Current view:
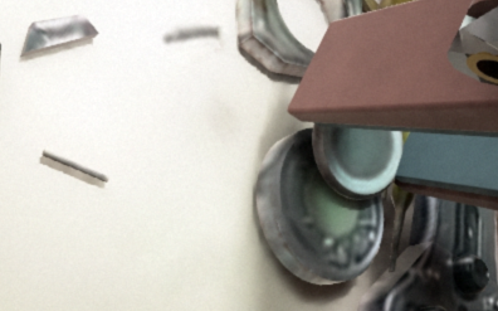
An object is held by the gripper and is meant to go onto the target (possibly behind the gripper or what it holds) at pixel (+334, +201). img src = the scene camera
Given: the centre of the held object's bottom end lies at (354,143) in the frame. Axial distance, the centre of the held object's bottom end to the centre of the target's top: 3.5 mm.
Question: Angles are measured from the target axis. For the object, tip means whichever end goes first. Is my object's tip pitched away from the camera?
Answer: Yes.
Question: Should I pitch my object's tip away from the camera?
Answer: No.
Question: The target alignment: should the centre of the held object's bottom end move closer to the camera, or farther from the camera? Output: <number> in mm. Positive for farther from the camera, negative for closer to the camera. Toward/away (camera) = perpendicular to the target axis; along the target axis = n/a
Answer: -8
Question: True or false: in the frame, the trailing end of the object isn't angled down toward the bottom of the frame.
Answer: False
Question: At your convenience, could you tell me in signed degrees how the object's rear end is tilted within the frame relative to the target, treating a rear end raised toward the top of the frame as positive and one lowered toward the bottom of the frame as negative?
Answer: -10°
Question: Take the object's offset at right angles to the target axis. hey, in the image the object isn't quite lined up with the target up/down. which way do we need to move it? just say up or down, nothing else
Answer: down
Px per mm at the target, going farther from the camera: 3.3
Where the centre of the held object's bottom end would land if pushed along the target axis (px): (341,148)
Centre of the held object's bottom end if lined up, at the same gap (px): (346,197)
